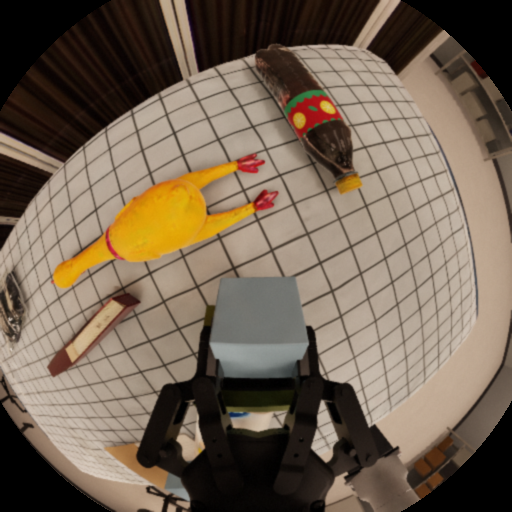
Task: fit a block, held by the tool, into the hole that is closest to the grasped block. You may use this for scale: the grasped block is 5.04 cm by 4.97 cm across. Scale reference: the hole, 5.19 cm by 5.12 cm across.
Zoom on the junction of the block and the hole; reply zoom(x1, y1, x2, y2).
zoom(180, 260, 320, 400)
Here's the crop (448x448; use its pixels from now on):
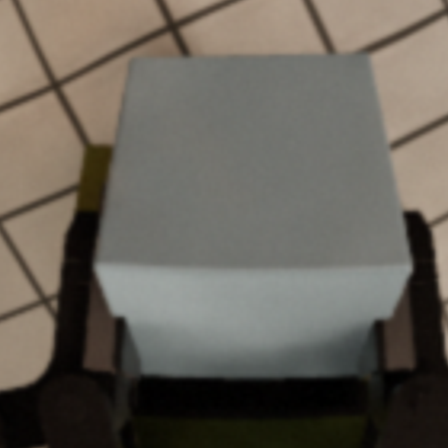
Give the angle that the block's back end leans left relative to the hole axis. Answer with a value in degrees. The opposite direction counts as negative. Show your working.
Leading end at (249, 281)
50 mm back along its center line: (250, 150)
If it were straight, that would be at (274, 147)
The difference has a component of 22.1 px left
At about 5.74 px/mm, that's 22.1 / 5.74 = 3.9 mm
Its back end leans asin(3.9 / 50) = 4° that way, so its leading end points right
=> 4
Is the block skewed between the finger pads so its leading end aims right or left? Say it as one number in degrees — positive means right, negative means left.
0
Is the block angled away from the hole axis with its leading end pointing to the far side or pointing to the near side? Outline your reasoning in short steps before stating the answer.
Leading end at (249, 281)
50 mm back along its center line: (250, 150)
If it were straight, that would be at (274, 147)
The difference has a component of 6.7 px to the near side
At about 4.35 px/mm, that's 6.7 / 4.35 = 1.5 mm
Its back end leans asin(1.5 / 50) = 2° that way, so its leading end points to the far side
=> Far side
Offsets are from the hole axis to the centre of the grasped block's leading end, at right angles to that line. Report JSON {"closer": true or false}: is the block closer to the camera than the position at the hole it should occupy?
{"closer": false}
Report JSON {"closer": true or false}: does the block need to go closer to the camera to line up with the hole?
{"closer": true}
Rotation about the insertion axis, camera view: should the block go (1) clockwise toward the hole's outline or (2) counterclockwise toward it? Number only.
2
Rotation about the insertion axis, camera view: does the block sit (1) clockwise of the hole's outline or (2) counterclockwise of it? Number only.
1
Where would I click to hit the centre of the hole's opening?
(243, 312)
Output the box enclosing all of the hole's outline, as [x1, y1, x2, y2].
[132, 223, 359, 408]
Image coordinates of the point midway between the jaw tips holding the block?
(248, 221)
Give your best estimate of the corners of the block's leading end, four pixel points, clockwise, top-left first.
(151, 193), (344, 192), (366, 376), (134, 378)
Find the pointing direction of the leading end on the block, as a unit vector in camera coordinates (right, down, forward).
[0.00, 0.80, 0.60]
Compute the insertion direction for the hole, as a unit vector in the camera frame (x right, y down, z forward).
[-0.08, 0.81, 0.59]
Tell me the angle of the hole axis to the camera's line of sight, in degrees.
26
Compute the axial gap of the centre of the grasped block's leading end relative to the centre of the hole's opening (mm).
10.6
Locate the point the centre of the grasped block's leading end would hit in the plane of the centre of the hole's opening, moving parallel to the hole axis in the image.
(245, 300)
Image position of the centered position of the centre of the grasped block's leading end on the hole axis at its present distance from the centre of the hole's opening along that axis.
(247, 293)
